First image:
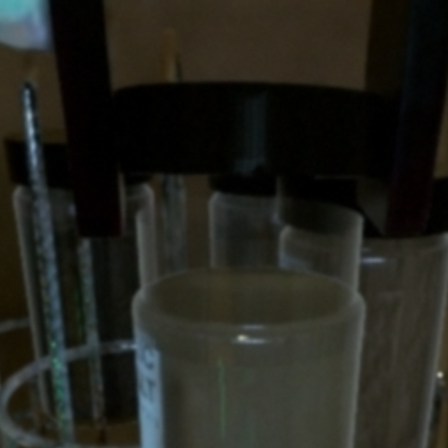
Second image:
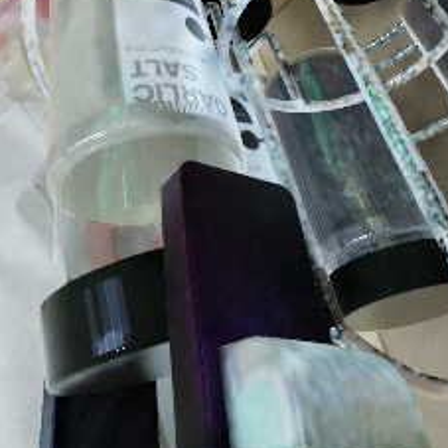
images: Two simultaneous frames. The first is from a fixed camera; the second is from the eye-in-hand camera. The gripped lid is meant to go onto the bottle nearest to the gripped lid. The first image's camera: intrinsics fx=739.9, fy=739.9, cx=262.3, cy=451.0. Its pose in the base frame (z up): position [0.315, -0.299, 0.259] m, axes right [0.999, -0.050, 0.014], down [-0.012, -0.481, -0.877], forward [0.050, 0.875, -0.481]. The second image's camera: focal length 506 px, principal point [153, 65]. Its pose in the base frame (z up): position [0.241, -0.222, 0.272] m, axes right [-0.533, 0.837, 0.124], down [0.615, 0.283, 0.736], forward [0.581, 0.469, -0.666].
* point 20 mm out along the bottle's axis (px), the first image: [249, 178]
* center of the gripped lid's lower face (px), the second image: [162, 284]
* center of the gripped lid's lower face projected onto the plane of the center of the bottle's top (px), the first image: [247, 291]
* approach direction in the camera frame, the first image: [-0.01, 0.88, 0.48]
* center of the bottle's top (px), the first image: [248, 291]
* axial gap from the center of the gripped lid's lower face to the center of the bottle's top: 20.5 mm
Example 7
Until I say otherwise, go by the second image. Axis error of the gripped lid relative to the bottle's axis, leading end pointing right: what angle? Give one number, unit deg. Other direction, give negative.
-6
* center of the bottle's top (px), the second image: [148, 186]
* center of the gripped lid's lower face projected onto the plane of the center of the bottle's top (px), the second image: [149, 186]
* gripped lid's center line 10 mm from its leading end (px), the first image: [248, 111]
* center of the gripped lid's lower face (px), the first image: [248, 175]
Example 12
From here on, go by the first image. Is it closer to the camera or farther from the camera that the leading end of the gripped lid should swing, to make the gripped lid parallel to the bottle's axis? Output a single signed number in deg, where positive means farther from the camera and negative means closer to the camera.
8
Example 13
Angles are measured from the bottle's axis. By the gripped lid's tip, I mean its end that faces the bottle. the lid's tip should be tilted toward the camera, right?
no
